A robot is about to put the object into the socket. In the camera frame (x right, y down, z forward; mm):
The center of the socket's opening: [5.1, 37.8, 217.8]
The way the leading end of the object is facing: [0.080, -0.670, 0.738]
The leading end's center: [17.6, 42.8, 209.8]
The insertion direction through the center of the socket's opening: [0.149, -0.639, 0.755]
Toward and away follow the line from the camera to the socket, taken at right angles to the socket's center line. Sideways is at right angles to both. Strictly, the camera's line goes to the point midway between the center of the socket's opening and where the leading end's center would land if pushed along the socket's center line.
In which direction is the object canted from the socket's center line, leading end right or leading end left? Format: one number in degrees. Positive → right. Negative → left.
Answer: -4

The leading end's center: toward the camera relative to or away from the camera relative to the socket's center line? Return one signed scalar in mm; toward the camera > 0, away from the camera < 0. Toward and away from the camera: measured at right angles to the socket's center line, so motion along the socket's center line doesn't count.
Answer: 2

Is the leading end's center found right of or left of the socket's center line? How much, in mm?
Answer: Right, 14 mm

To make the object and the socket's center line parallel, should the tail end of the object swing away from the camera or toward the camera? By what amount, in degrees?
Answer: Toward, 2 deg
